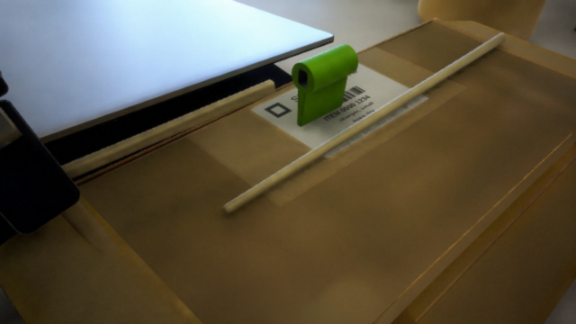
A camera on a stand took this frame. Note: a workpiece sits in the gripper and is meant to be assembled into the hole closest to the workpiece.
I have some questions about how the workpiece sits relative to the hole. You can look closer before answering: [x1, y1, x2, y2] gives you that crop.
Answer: [220, 30, 350, 160]
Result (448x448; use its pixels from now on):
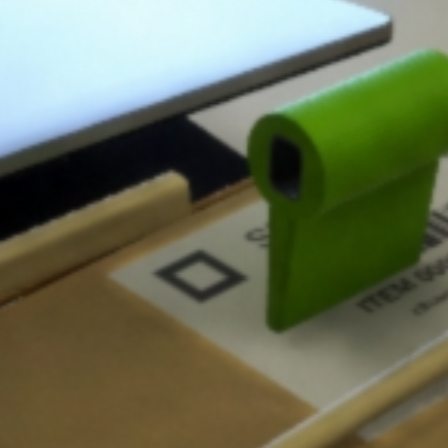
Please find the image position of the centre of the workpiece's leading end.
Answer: (182, 193)
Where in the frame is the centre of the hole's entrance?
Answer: (285, 167)
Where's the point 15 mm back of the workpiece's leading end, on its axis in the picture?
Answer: (70, 239)
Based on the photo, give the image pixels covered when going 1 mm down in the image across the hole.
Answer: 8.2
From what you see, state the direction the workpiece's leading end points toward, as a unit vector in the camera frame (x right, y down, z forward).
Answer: [0.82, -0.40, 0.41]
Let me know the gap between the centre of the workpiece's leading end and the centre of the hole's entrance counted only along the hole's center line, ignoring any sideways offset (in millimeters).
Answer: 19.1 mm
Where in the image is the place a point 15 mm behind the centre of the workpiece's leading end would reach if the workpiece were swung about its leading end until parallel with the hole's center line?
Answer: (81, 237)
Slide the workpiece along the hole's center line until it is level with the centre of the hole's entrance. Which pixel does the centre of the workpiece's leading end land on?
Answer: (299, 143)
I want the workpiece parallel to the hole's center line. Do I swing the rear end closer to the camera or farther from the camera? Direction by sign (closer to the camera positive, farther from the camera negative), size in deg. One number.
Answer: 10
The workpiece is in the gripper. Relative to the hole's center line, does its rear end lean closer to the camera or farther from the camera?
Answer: farther
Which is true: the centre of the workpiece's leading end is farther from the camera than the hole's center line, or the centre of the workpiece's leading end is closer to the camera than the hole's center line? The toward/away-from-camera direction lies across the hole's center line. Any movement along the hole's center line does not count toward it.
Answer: closer
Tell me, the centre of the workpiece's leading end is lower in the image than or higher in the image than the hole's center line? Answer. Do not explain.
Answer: higher
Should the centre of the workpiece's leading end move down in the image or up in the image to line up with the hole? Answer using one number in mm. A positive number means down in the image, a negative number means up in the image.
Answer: 2.0
